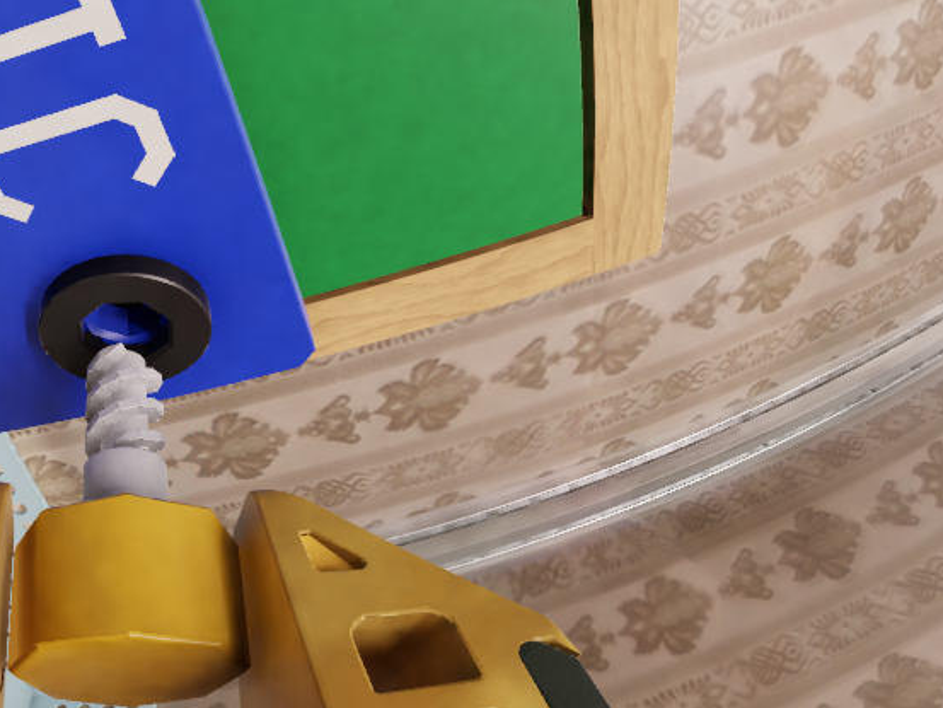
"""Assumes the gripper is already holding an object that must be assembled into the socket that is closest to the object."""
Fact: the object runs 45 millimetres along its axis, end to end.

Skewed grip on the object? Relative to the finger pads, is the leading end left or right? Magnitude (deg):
0°
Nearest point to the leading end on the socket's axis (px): (125, 350)
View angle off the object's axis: 51°
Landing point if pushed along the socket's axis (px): (123, 347)
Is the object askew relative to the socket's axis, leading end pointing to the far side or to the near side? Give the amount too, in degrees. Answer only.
0°
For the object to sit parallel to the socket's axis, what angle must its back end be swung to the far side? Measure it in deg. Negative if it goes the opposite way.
0
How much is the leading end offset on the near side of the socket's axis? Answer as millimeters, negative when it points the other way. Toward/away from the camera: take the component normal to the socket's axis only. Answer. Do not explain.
-2.7
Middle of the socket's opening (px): (125, 335)
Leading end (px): (123, 362)
